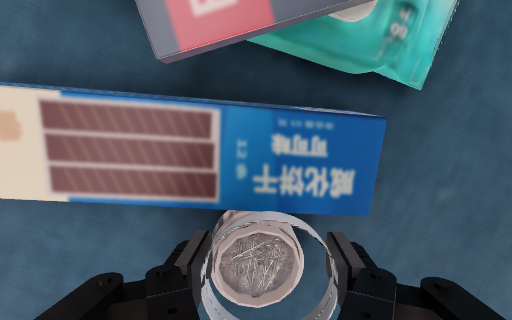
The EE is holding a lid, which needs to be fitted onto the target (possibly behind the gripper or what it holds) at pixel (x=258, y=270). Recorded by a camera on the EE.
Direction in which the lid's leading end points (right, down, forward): [0.04, -0.15, 0.99]
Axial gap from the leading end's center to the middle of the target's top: 33.1 mm
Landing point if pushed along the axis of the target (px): (260,237)
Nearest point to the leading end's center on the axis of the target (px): (266,310)
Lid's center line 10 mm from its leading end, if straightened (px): (272,284)
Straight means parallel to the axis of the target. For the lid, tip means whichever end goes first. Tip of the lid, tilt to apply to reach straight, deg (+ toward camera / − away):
6.4°
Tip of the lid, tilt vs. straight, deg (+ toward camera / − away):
-6.4°
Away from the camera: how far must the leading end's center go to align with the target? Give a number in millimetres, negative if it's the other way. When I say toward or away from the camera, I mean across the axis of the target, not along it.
20.5
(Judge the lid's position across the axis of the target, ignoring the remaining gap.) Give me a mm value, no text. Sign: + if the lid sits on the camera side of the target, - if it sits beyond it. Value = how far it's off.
20.5
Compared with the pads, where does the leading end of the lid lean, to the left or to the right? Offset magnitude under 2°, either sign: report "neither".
neither
